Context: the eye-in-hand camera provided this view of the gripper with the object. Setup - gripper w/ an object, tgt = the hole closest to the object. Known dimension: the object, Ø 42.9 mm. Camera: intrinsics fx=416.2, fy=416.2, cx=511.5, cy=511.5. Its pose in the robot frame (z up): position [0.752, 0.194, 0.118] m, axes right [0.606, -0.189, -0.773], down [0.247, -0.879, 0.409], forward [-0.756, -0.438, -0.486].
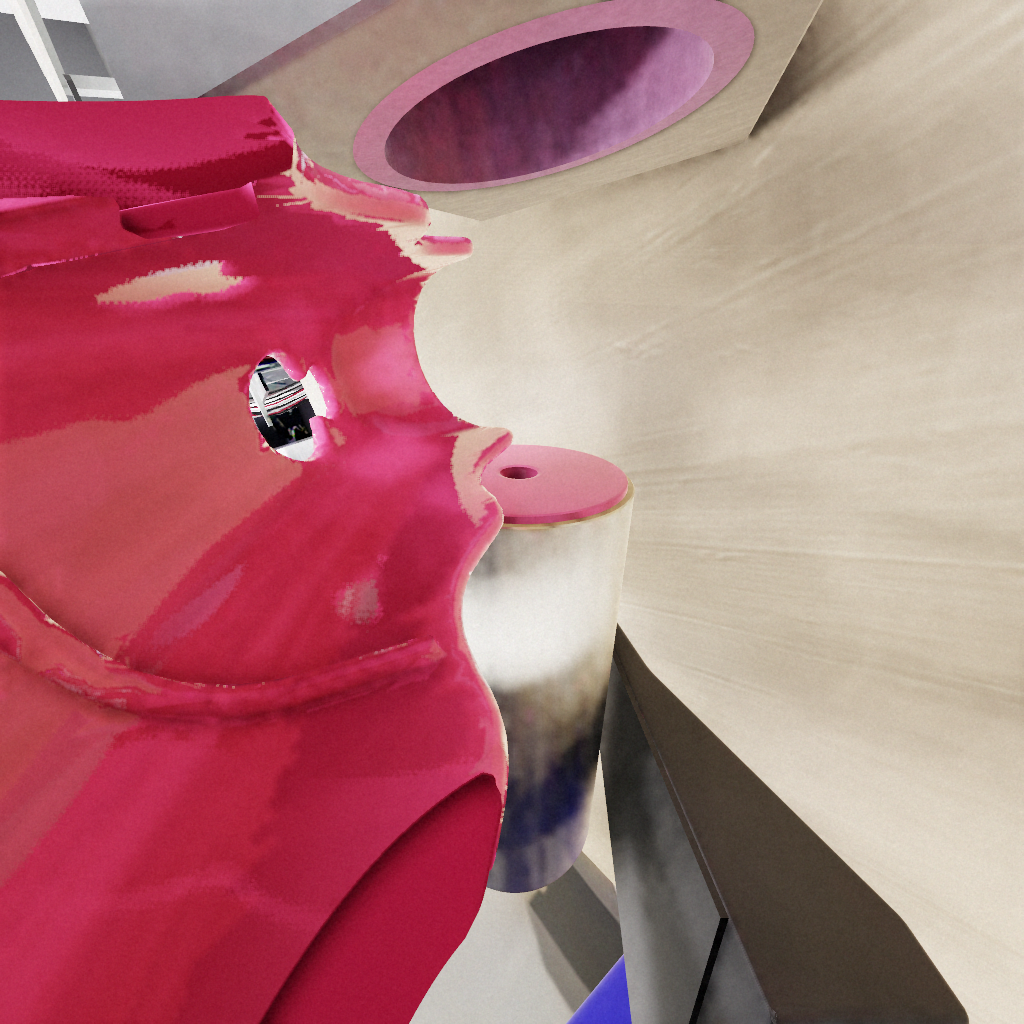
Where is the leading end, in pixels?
[518, 471]

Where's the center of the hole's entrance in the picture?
[540, 128]

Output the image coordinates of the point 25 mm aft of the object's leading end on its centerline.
[517, 582]

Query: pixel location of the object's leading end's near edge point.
[517, 519]

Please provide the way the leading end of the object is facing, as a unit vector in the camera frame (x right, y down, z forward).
[0.01, -0.91, -0.41]

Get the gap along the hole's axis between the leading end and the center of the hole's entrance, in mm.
49.9

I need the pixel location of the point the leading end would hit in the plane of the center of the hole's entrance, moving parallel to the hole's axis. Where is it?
[452, 136]

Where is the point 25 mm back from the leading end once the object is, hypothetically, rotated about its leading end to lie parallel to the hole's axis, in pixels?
[539, 578]

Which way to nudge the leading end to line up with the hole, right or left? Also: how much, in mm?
12.3 mm right

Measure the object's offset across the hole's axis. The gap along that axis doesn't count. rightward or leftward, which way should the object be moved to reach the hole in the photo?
rightward

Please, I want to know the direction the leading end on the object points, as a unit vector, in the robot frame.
[0.09, 0.98, -0.18]

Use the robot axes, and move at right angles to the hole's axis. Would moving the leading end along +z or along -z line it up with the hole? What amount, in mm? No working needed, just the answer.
13.1 mm -z

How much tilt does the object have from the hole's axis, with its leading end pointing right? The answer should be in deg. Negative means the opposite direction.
11

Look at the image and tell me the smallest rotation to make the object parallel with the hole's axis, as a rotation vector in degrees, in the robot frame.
[10, 0, 5]

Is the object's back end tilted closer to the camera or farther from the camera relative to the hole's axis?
closer

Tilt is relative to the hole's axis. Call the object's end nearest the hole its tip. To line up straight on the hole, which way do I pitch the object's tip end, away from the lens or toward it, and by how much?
Toward the lens, 3°

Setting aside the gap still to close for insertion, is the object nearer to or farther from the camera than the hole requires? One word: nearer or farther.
nearer

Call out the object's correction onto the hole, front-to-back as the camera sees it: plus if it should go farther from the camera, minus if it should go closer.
+5.7 mm
